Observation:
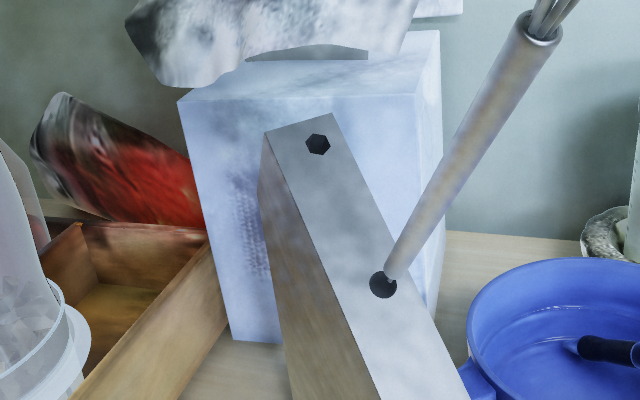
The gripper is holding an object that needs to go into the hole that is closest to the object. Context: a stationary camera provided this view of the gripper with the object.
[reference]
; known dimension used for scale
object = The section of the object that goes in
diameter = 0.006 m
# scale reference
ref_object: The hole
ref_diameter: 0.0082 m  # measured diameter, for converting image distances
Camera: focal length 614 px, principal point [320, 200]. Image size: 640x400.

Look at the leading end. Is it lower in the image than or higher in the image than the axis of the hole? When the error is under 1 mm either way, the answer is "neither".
neither
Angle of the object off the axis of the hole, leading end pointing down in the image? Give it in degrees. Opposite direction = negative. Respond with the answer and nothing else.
1
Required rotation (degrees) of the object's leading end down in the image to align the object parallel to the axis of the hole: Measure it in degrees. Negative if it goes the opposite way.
-1
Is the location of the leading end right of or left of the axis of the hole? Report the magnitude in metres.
0.000 m
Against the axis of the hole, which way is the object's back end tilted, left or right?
left
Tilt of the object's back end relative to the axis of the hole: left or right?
left
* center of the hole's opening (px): [383, 284]
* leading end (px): [390, 275]
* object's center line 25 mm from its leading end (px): [410, 242]
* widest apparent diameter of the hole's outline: 29 px
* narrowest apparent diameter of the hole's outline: 26 px
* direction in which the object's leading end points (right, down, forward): [-0.08, 0.42, 0.90]
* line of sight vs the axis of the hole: 21°
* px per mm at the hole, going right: 3.4
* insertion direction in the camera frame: [-0.14, 0.40, 0.90]
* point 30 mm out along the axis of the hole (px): [412, 249]
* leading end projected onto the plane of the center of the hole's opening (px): [383, 284]
